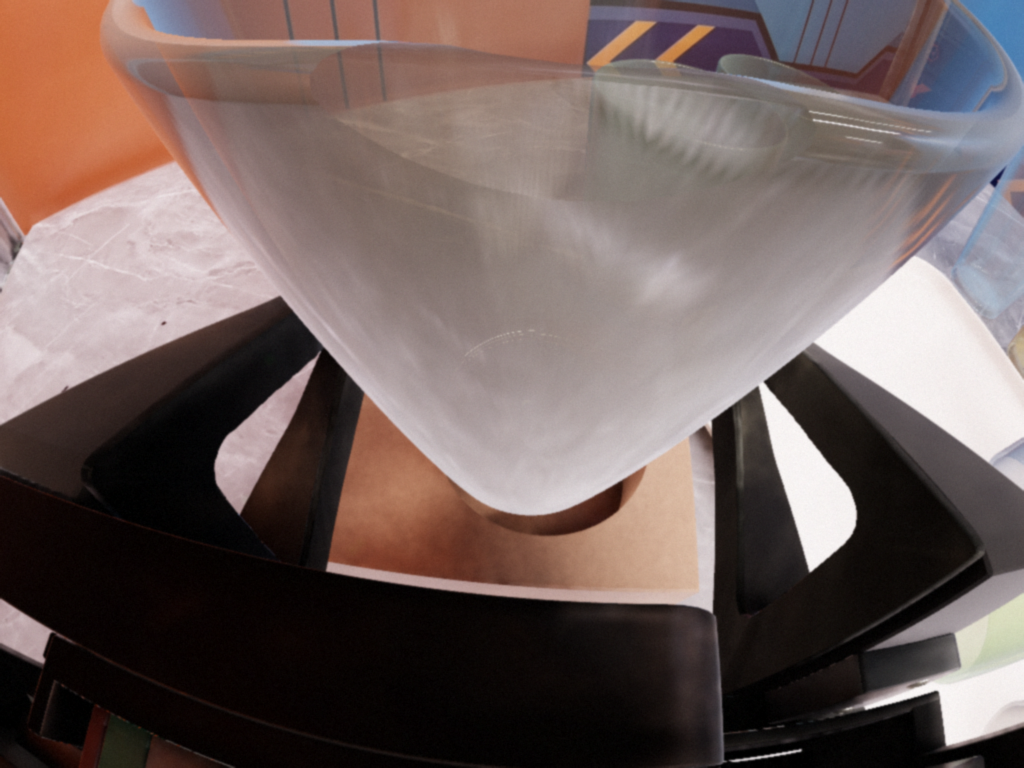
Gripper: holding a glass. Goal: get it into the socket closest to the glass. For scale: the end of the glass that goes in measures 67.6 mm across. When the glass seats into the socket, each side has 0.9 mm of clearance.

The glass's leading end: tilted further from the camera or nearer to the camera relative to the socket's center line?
Further
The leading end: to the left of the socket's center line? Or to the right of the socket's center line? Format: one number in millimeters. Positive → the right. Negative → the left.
-5.0
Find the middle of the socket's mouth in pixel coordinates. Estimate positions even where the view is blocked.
(544, 431)
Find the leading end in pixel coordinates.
(530, 421)
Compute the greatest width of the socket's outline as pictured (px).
213
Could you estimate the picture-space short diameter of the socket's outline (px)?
188
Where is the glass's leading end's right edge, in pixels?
(624, 436)
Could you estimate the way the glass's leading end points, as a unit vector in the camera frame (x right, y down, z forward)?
[-0.01, 0.41, 0.91]
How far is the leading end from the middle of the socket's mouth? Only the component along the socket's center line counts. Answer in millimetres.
6.4 mm
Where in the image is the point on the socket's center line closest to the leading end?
(546, 422)
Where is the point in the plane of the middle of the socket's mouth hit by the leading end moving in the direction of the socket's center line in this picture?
(529, 430)
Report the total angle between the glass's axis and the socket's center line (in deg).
9
